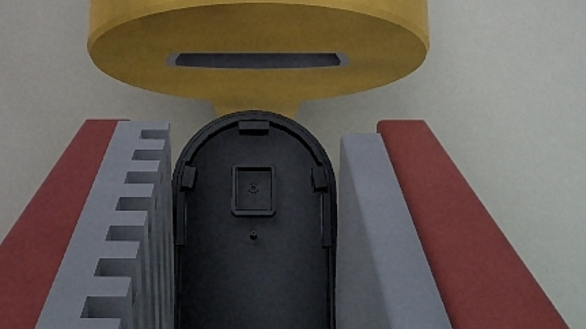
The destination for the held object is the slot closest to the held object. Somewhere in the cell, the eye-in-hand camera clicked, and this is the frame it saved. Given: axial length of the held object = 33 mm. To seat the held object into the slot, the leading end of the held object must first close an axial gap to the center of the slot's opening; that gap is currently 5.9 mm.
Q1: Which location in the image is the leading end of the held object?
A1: (253, 109)
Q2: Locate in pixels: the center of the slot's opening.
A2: (257, 61)
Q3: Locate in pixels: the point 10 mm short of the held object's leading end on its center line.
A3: (253, 223)
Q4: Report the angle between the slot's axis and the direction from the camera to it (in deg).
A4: 73
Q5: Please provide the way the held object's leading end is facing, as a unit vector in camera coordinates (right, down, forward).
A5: [0.01, -0.96, 0.29]
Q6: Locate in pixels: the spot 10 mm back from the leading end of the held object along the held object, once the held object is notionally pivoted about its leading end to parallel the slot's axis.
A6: (253, 223)
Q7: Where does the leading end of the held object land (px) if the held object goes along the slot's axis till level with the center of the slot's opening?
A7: (253, 46)
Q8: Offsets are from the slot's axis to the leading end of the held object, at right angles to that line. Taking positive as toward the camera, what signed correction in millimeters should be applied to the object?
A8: -4.6 mm
